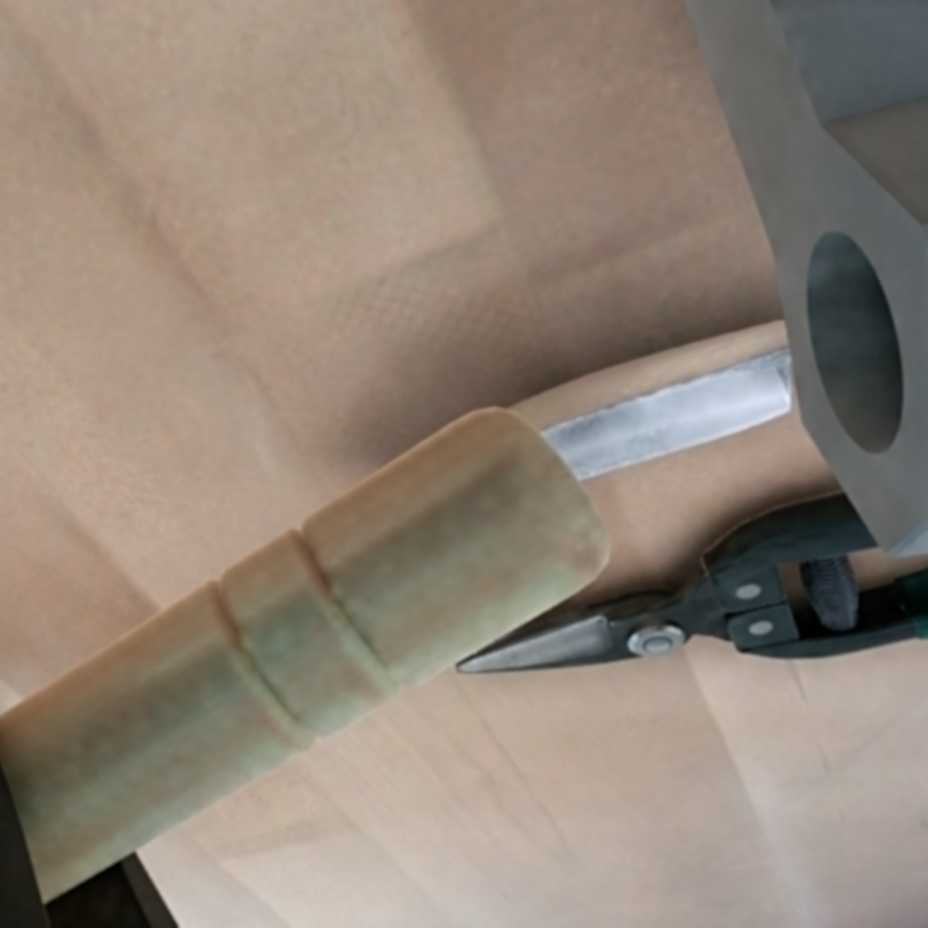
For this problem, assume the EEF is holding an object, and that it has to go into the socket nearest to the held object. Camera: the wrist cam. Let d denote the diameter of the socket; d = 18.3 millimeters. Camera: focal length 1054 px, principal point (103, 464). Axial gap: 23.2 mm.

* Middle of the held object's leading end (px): (567, 472)
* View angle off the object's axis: 84°
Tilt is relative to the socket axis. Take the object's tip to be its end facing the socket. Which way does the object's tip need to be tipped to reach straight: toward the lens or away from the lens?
Toward the lens, by 2°.
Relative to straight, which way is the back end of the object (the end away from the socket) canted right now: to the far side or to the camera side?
Camera side
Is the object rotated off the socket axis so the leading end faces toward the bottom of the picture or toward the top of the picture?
Up
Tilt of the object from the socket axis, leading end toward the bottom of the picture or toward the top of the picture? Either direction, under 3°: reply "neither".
Up
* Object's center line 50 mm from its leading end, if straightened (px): (17, 570)
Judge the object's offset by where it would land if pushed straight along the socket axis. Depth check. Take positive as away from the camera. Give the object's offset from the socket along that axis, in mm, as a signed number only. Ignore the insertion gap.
-6
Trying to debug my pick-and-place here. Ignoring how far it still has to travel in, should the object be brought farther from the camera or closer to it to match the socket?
Farther
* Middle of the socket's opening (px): (850, 342)
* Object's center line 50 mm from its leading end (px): (85, 768)
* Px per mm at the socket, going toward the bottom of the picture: 12.4
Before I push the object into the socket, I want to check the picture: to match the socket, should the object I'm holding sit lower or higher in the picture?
higher
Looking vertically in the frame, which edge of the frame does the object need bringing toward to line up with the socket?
The top edge
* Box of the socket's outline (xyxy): [806, 230, 903, 454]
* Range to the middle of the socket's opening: 10.5 cm
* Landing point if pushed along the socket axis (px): (895, 413)
